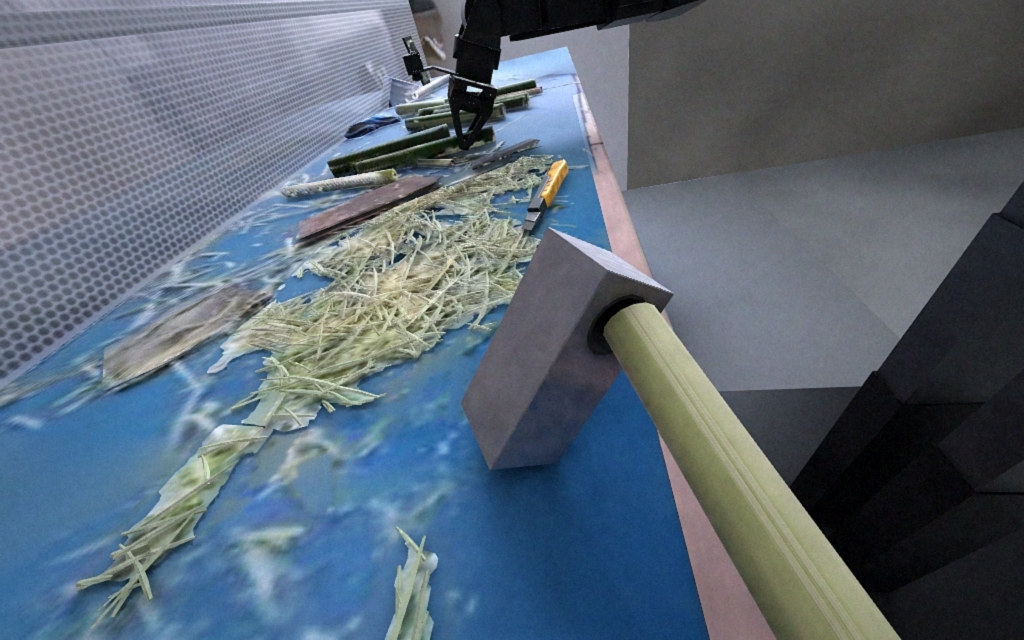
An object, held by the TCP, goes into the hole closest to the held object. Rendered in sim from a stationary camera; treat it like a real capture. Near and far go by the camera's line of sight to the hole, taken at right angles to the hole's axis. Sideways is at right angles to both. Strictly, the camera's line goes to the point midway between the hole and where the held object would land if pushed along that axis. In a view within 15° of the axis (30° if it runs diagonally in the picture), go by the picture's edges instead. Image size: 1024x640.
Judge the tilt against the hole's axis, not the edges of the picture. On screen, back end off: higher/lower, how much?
Lower, 15°
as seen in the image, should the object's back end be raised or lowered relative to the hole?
it should be raised.
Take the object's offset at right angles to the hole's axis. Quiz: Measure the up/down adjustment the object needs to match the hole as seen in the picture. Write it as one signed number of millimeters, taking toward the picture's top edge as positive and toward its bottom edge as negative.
-3.9 mm
